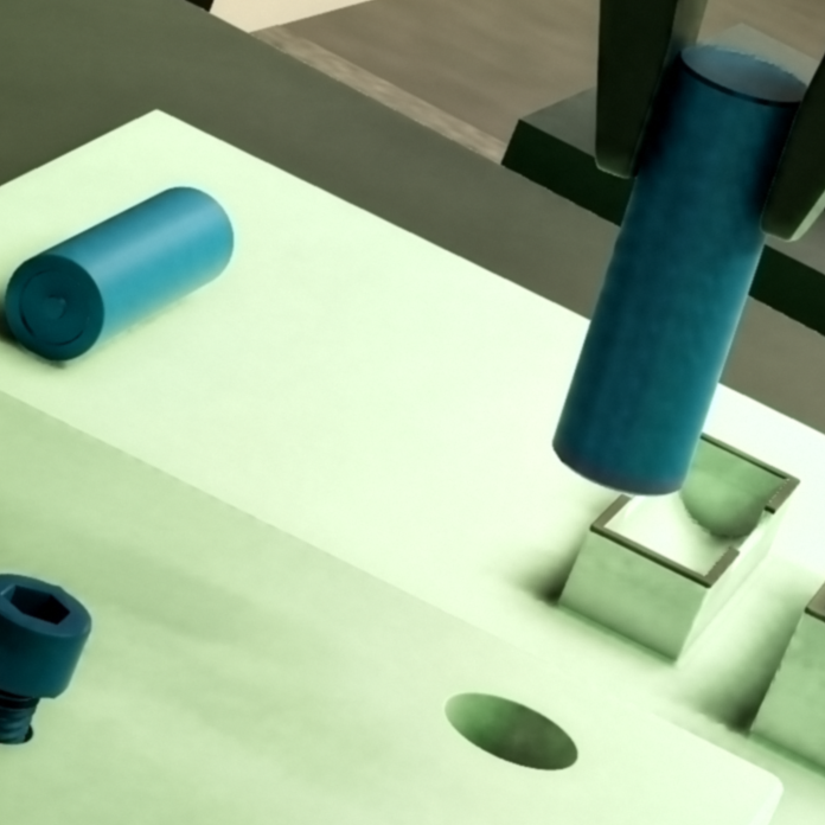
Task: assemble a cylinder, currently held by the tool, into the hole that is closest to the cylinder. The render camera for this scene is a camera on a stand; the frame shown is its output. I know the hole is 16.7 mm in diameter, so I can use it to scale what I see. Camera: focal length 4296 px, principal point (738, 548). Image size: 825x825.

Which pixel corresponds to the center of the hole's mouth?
(511, 730)

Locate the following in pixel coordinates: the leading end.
(617, 465)

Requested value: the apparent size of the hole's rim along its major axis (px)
142

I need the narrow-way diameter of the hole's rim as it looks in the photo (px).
57

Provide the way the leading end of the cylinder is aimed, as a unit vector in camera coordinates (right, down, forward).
[-0.30, 0.87, 0.39]

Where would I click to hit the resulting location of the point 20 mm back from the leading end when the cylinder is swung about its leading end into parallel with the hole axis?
(682, 313)

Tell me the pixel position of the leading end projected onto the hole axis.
(626, 463)

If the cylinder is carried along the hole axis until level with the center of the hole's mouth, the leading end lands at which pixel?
(501, 732)

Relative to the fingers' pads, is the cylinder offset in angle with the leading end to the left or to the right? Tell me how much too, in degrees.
0°

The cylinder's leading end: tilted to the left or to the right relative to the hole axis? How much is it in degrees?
5° right

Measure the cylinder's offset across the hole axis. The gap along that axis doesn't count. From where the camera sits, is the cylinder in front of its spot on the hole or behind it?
in front

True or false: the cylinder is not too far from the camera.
True

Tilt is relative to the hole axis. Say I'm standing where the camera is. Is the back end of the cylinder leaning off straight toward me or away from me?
Toward

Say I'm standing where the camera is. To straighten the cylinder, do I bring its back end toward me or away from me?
Away
